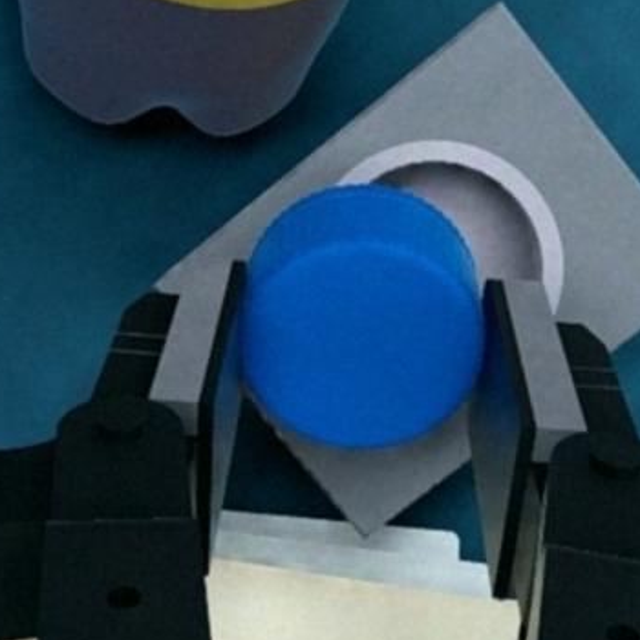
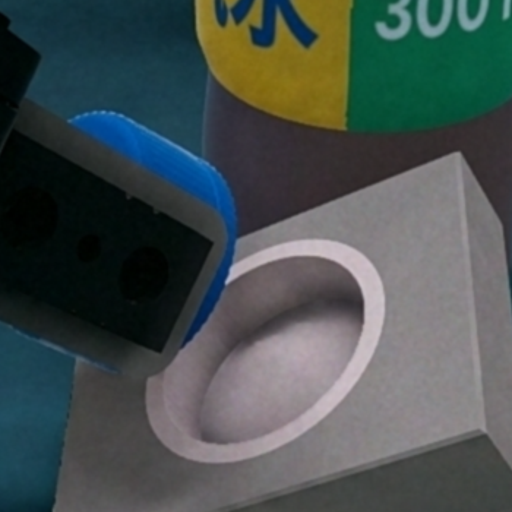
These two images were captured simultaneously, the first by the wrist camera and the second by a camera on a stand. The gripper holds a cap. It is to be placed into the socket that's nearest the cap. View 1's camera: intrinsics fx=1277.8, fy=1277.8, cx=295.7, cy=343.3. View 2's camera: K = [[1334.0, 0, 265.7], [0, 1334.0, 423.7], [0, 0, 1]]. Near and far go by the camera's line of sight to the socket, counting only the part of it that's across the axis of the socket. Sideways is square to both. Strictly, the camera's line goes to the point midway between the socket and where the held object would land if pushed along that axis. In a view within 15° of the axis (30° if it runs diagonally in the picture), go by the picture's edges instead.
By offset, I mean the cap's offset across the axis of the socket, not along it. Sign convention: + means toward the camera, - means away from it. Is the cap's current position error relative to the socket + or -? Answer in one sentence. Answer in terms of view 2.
The error is -.
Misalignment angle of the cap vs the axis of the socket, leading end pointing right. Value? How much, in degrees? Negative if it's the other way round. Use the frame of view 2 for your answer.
+17.9
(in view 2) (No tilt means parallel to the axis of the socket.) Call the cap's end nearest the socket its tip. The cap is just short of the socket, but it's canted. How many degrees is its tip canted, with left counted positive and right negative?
-17.9°
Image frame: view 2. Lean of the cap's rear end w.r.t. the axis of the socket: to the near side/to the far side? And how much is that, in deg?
near side, 6.5 degrees
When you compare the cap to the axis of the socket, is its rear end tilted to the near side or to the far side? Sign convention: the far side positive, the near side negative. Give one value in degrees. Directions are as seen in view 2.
-6.5
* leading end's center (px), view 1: [360, 290]
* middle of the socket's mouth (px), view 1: [432, 272]
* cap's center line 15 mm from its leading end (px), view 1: [361, 346]
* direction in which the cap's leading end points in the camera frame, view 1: [0.04, -0.50, 0.87]
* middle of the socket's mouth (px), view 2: [260, 346]
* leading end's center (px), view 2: [152, 265]
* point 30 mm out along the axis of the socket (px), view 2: [138, 201]
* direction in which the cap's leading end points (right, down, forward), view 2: [0.65, 0.26, 0.71]
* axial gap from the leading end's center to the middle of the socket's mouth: 15.0 mm
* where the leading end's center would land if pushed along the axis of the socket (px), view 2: [210, 331]
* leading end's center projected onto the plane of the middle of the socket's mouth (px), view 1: [359, 274]
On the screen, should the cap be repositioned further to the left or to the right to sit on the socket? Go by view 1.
It should be repositioned further to the right.
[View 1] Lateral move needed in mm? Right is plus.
10.5 mm
